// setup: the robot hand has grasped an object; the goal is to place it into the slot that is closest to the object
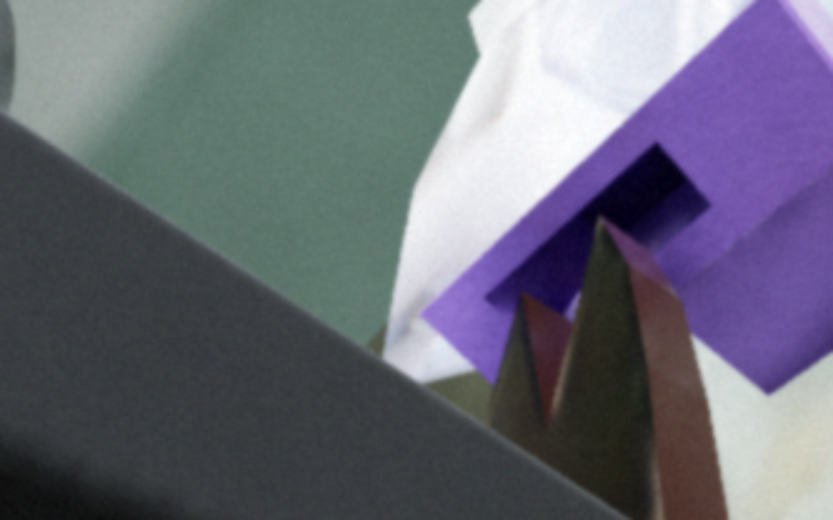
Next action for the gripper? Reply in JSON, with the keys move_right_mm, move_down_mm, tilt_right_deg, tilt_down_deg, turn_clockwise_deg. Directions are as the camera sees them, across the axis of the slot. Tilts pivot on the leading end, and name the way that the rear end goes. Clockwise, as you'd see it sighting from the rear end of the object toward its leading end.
{"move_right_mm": -0.1, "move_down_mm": -0.2, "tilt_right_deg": -11, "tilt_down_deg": -19, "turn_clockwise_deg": 3}
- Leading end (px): (585, 268)
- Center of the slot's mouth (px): (593, 253)
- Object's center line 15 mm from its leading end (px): (581, 388)
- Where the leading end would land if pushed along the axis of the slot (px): (594, 255)
